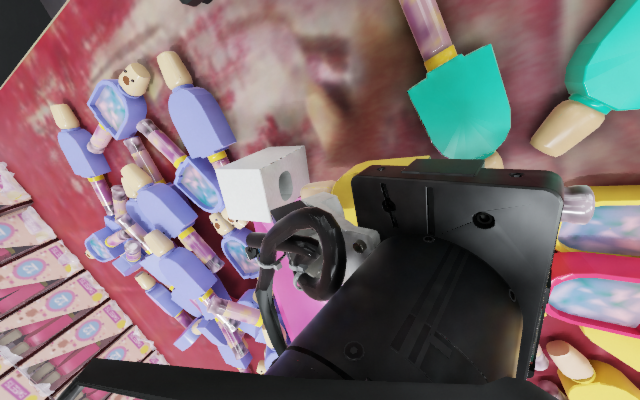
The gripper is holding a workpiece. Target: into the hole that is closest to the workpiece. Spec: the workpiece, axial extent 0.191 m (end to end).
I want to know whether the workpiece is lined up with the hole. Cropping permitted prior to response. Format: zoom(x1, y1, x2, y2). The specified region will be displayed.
zoom(270, 130, 390, 250)
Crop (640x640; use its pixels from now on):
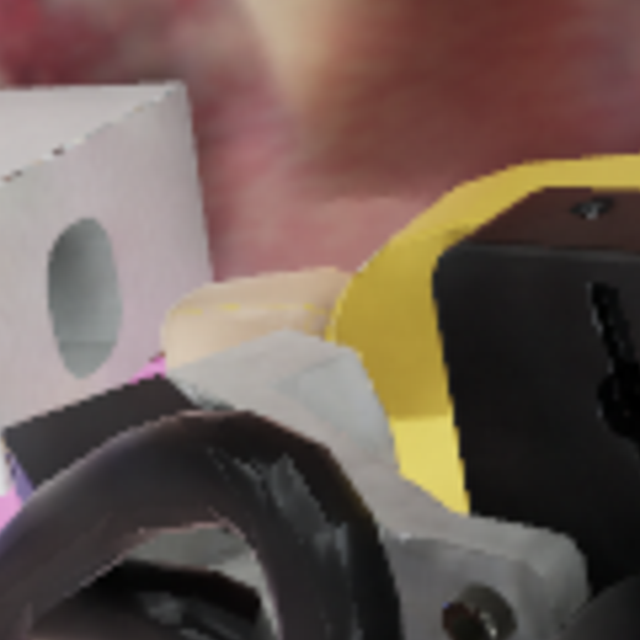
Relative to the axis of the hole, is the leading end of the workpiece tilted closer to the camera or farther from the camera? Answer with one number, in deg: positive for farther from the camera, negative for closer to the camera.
12
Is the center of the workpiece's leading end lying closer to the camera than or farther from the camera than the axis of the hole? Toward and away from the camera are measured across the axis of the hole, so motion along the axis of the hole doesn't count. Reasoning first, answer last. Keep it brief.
Leading end at (189, 346), hole at (85, 297)
Gap along the axis ≈ 17.7 mm
Pushed straight in, it lands at (103, 342)
Its miss has a component of 18.7 px farther from the camera
Scale that way ≈ 2.69 px/mm
Offset = 18.7 / 2.69 = 7.0 mm
Answer: Farther
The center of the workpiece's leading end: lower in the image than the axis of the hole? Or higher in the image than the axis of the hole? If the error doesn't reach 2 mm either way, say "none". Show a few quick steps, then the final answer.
Leading end at (189, 346), hole at (85, 297)
Gap along the axis ≈ 17.7 mm
Pushed straight in, it lands at (103, 342)
Its miss has a component of 44.2 px down in the image
Scale that way ≈ 5.45 px/mm
Offset = 44.2 / 5.45 = 8.1 mm
Answer: Lower
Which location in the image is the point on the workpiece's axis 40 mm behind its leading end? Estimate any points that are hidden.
(382, 353)
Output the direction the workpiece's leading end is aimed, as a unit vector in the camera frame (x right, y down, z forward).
[-0.83, -0.04, 0.56]
